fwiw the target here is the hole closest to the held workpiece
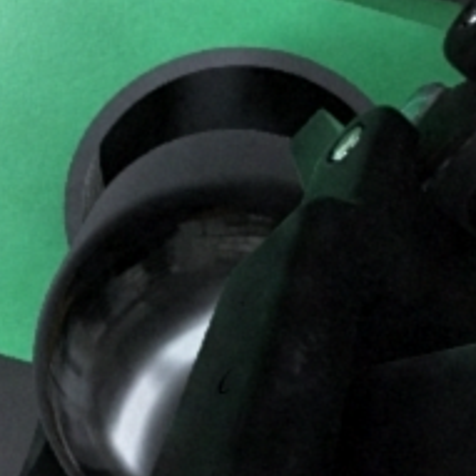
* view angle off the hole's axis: 24 deg
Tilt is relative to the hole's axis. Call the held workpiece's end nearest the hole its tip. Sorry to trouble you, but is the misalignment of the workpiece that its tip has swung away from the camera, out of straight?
Yes
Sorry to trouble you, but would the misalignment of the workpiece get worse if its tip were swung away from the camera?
Yes
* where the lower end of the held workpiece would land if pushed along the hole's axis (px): (232, 259)
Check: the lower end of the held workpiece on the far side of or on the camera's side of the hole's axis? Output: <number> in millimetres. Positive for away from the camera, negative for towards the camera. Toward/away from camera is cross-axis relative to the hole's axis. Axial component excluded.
7.9
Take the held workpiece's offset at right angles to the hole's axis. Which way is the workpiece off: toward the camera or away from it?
Away from the camera, 7.9 mm.
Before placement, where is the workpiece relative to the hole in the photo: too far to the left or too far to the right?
It's too far to the left.
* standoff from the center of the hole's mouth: 10.9 mm
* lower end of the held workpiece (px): (234, 289)
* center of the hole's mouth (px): (239, 217)
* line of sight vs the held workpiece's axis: 18 deg
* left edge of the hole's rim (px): (83, 229)
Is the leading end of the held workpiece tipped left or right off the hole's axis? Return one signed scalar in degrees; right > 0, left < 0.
1
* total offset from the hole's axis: 8.1 mm
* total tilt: 10 deg
